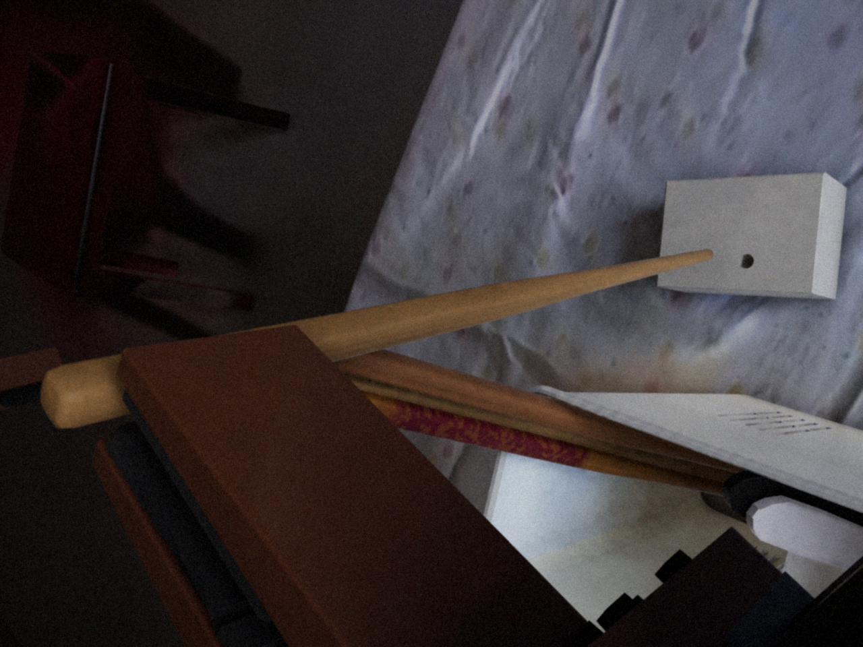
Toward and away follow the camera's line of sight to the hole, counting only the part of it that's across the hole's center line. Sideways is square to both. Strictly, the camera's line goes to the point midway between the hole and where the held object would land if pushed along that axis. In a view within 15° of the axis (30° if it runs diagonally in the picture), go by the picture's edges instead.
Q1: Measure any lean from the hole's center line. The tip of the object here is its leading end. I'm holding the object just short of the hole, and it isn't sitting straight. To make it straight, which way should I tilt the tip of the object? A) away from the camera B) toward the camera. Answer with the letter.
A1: B

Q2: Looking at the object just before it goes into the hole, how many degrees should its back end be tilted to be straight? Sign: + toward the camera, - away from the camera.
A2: -7°

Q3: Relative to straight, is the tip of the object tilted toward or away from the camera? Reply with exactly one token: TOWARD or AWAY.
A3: AWAY

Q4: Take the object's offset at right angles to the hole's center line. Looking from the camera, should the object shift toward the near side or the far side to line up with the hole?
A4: Near side

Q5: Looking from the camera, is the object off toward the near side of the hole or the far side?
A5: Far side

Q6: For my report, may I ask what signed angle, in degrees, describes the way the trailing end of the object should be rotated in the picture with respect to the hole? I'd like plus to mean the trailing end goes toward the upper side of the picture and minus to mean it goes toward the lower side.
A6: +9°

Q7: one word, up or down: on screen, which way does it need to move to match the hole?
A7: up

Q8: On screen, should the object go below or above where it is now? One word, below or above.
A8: above

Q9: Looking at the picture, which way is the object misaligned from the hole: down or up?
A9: Down
